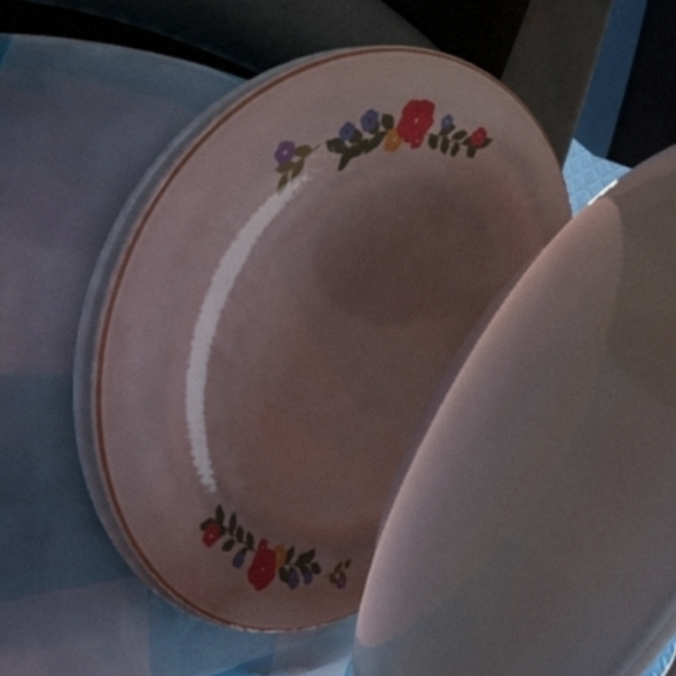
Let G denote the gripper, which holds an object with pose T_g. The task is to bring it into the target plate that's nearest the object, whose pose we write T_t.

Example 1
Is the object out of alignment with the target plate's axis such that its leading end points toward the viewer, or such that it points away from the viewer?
Toward
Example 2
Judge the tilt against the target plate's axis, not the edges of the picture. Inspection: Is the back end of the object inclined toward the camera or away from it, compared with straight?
The back end is inclined 8.8° away from the camera.
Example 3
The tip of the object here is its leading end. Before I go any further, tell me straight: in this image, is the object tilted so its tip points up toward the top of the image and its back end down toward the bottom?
Yes
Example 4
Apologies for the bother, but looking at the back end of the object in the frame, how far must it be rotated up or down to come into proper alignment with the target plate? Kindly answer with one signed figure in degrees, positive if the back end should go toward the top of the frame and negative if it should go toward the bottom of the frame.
+3.7°
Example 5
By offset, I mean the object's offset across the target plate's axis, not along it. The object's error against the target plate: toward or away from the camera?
Away
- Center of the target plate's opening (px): [424, 389]
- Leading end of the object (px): [511, 428]
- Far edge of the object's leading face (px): [543, 444]
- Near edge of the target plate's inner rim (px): [146, 275]
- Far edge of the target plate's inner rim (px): [521, 436]
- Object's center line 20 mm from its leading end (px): [580, 470]
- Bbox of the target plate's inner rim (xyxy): [123, 80, 562, 623]
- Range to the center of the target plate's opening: 12.5 cm
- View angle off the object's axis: 75.6°
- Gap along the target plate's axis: 28 mm
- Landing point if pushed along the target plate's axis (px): [428, 388]
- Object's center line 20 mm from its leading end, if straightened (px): [581, 465]
